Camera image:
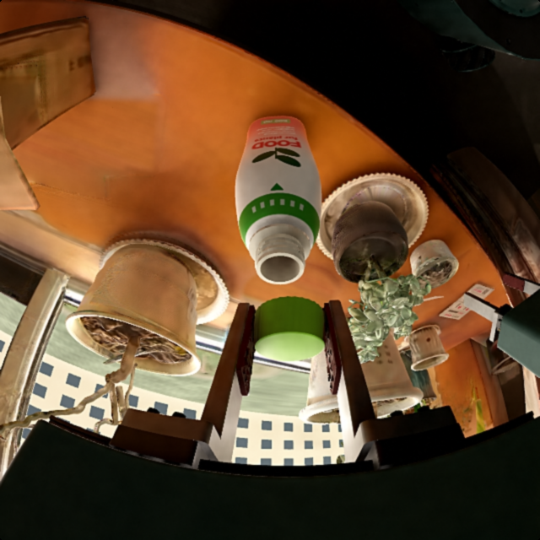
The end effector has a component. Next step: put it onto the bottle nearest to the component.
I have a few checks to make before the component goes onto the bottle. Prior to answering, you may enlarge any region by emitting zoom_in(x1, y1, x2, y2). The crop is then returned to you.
zoom_in(160, 200, 330, 370)
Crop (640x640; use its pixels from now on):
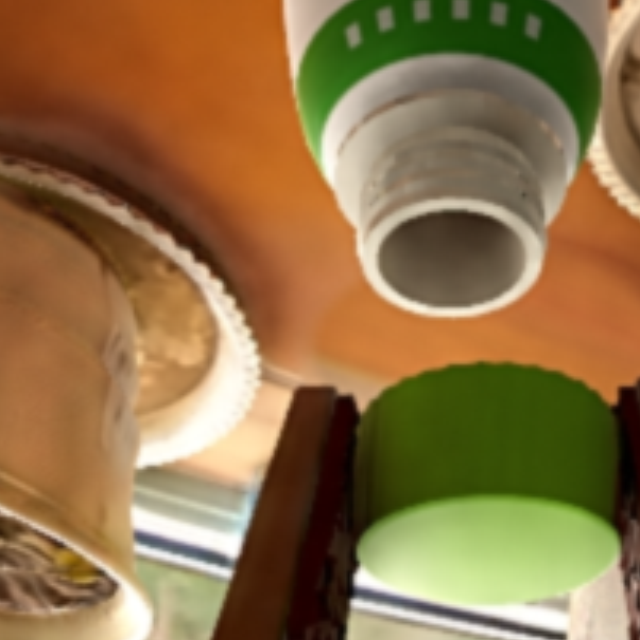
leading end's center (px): (486,437)
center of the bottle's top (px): (452,261)
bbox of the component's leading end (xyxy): [356, 361, 616, 498]
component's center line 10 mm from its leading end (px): (488,510)
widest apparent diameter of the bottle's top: 180 px
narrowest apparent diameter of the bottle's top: 119 px
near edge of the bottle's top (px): (449,197)
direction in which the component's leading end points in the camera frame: [0.02, -0.74, 0.67]
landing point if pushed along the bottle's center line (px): (480,268)
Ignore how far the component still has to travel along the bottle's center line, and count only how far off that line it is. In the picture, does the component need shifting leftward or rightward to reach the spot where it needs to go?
It needs shifting leftward.
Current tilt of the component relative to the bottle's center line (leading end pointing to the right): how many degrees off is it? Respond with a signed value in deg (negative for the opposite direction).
0
